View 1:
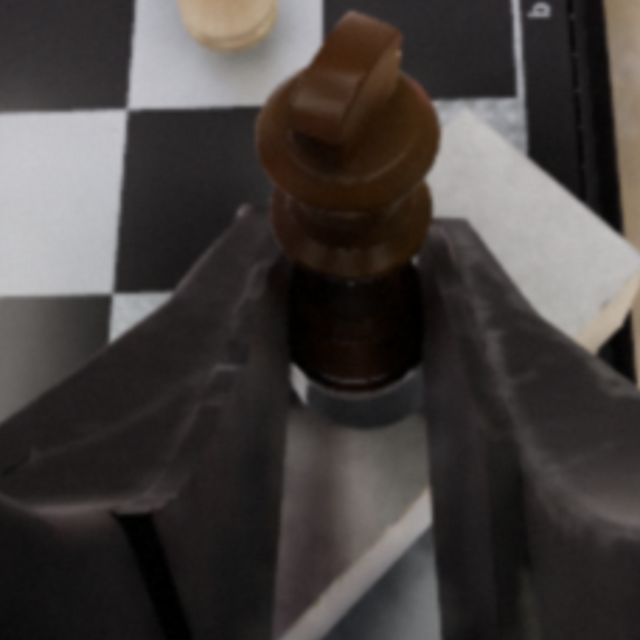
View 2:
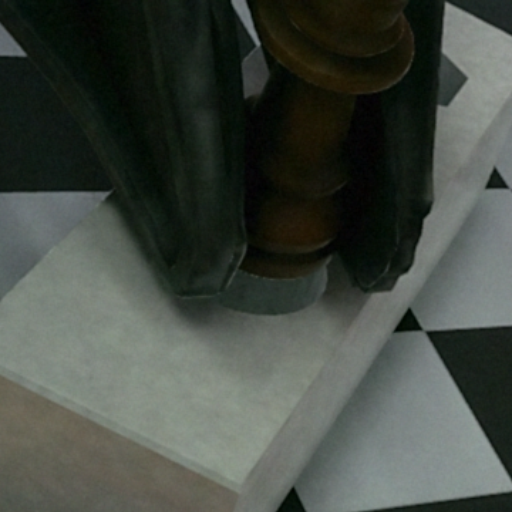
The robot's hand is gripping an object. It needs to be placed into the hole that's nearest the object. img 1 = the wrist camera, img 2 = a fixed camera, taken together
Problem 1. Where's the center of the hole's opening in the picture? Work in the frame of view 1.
(365, 352)

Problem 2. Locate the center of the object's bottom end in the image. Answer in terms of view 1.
(356, 335)

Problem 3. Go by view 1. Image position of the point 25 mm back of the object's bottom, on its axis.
(352, 234)

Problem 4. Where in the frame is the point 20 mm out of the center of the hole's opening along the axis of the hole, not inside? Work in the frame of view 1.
(353, 303)

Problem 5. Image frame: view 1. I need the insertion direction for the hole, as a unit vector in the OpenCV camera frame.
[0.04, 0.38, 0.92]

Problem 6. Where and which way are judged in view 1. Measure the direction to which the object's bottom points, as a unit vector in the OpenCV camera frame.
[-0.01, 0.51, 0.86]

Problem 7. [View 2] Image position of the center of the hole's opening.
(245, 257)

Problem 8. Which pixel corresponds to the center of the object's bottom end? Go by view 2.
(263, 224)

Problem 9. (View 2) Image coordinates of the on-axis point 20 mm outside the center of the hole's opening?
(287, 118)

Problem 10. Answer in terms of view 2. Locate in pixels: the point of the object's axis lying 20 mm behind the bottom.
(309, 100)

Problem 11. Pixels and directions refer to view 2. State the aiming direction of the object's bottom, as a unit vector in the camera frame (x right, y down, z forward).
[-0.39, 0.51, 0.77]

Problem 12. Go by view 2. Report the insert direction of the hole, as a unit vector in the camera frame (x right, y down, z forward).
[-0.37, 0.64, 0.68]

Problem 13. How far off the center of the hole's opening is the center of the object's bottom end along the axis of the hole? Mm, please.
5 mm

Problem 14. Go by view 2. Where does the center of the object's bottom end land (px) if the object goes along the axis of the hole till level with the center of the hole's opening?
(252, 260)

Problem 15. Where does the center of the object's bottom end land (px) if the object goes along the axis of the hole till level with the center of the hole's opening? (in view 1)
(359, 348)

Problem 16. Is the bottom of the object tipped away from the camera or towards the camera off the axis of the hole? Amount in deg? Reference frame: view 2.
8.9° away

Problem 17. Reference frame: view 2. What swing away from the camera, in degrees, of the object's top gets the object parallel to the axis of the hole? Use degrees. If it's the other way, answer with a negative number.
8.9

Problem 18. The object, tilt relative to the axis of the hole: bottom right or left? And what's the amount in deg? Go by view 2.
1.9° left

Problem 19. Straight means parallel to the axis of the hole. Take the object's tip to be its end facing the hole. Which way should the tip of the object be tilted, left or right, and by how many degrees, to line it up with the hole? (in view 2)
Right, 1.9 degrees

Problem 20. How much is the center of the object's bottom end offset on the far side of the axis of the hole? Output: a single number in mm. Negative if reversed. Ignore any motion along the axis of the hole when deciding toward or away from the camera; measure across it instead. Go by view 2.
0

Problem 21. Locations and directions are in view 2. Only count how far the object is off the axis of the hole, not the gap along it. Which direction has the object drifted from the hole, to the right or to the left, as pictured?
It has drifted to the right.

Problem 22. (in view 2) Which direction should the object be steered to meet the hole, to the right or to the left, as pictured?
It should be steered to the left.

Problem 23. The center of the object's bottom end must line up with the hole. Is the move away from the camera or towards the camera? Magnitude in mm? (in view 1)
1 mm towards

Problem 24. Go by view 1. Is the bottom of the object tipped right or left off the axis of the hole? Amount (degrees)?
4.9° left

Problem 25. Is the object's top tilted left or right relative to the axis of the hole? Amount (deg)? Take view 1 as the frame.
4.9° right
